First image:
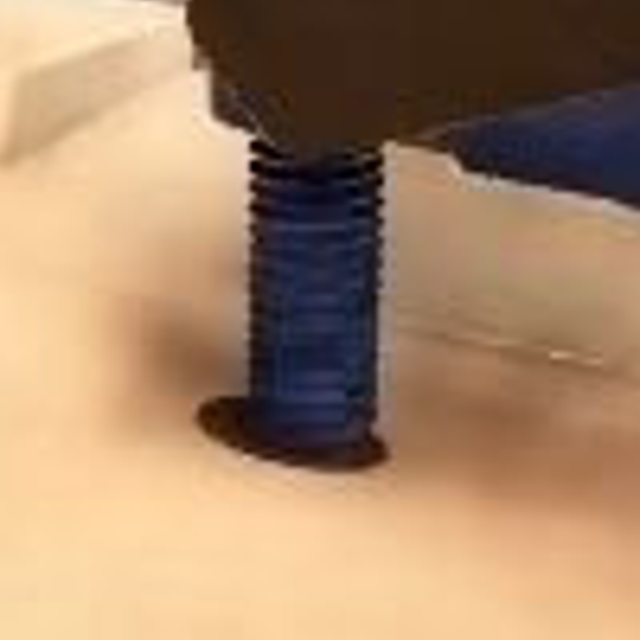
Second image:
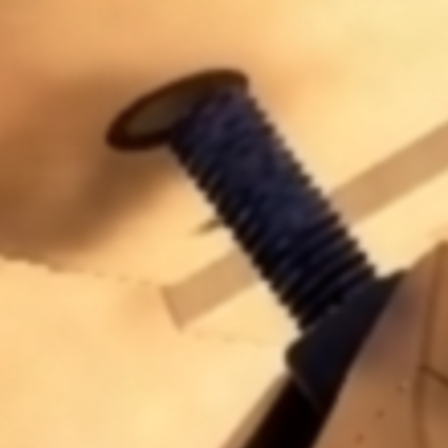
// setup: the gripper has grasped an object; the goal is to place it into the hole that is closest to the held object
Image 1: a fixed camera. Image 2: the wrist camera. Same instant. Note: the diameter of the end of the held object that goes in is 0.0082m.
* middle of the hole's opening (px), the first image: [291, 431]
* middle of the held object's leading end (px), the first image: [311, 421]
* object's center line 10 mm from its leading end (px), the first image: [315, 272]
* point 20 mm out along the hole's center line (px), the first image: [353, 132]
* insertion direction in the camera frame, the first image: [-0.18, 0.96, 0.20]
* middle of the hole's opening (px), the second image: [177, 111]
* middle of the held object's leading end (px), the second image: [204, 112]
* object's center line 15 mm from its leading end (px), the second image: [310, 262]
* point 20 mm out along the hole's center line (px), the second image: [276, 326]
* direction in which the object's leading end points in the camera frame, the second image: [-0.57, -0.80, 0.16]
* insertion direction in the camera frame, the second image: [-0.42, -0.86, 0.28]
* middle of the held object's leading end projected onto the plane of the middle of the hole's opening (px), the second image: [196, 93]
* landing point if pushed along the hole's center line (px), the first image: [305, 448]

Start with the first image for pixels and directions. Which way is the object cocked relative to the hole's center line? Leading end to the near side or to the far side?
far side

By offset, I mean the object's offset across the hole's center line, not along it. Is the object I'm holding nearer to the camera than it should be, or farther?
It's nearer than it should be.

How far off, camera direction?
3 mm too close to the camera.

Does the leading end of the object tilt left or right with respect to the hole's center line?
right

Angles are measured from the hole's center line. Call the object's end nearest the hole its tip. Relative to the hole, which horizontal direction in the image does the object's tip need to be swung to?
Left

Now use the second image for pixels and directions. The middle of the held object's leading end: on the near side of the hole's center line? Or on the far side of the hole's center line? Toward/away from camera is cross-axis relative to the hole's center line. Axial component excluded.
near side

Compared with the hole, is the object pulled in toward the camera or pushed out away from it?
Pulled in

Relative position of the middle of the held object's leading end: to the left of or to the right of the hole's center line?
right

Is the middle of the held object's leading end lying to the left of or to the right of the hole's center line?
right
